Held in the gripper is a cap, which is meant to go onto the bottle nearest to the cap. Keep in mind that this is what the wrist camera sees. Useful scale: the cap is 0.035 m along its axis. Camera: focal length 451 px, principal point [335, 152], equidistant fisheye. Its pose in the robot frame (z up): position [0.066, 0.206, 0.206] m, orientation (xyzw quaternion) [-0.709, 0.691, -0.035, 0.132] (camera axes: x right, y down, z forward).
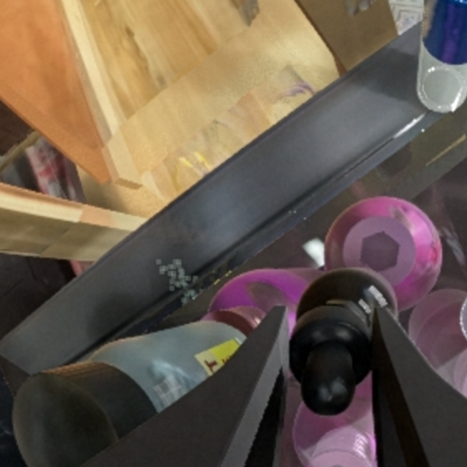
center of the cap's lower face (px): [330, 341]
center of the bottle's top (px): [335, 330]
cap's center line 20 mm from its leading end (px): [328, 372]
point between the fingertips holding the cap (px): [330, 324]
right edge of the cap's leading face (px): [371, 340]
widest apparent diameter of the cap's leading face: 80 px
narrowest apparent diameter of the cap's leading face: 72 px
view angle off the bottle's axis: 12°
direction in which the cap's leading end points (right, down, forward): [0.01, 0.04, 1.00]
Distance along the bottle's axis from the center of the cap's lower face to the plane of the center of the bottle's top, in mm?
Can't tell exactly from nearly end-on: about 0 to 14 mm. A side view would settle it.
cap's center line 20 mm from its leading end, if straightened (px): [318, 356]
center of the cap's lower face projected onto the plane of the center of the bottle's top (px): [333, 337]
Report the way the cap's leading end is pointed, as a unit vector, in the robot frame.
[0.19, 0.13, -0.97]
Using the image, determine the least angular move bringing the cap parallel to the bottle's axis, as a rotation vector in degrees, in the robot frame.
[-7, 11, 0]
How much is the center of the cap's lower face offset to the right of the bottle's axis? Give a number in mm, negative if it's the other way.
-1
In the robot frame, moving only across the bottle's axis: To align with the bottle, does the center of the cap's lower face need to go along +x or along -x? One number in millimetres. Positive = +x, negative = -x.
2
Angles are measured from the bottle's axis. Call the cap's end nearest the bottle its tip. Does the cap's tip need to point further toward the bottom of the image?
Yes
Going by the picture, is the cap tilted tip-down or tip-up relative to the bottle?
tip-up
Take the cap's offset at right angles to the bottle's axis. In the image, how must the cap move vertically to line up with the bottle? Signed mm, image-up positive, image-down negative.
+2 mm
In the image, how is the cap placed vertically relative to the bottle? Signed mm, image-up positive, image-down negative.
-2 mm
